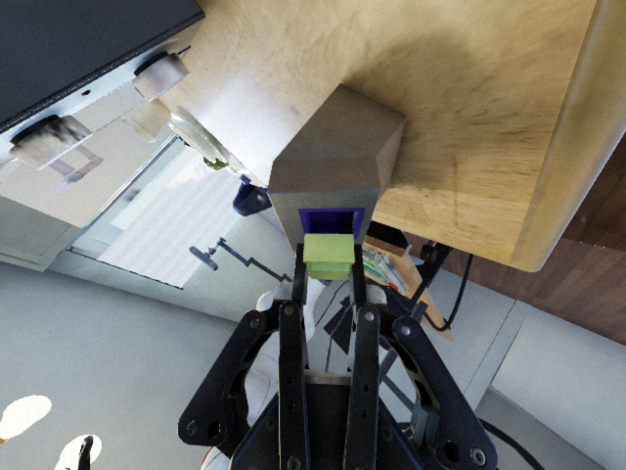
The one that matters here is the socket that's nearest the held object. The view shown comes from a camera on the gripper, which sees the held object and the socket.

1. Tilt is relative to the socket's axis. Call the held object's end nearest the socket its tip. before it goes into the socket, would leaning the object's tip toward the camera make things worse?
yes

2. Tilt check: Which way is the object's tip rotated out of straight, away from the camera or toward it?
The tip is rotated 3.5° toward the camera.

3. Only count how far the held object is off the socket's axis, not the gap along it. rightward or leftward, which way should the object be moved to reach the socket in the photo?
rightward

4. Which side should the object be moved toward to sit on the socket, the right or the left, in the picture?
right

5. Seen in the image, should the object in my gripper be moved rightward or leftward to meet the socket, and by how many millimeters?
Rightward, 1.9 mm
